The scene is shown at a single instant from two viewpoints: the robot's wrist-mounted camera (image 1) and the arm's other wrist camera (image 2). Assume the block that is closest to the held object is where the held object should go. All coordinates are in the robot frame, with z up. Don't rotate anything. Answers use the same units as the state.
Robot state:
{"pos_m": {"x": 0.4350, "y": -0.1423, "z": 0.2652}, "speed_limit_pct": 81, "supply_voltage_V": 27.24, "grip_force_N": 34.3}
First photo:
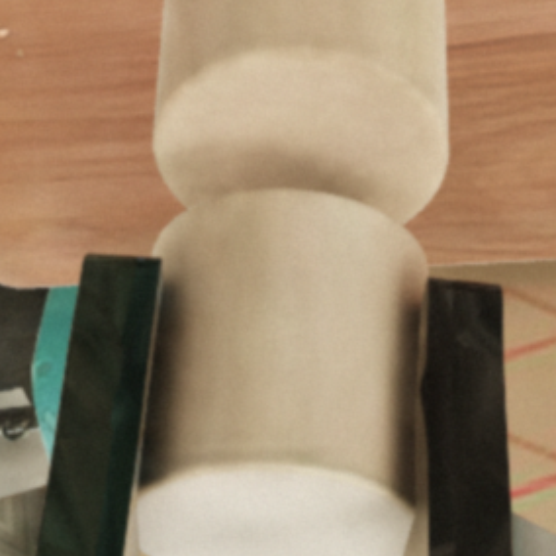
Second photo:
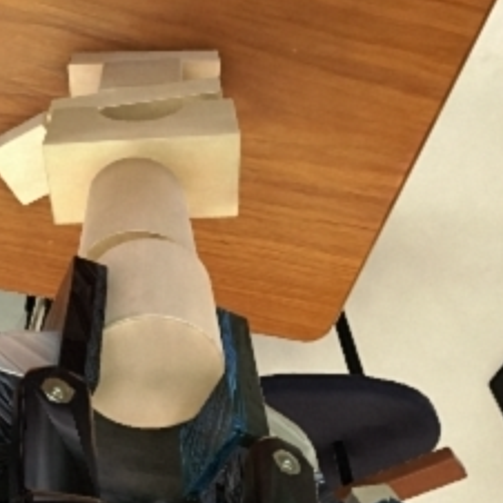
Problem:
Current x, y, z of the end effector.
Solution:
{"x": 0.4350, "y": -0.1423, "z": 0.2652}
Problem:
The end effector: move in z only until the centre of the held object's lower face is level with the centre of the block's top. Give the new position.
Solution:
{"x": 0.4350, "y": -0.1423, "z": 0.2555}
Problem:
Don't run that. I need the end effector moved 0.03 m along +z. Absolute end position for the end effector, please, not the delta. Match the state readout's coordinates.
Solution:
{"x": 0.4350, "y": -0.1423, "z": 0.2952}
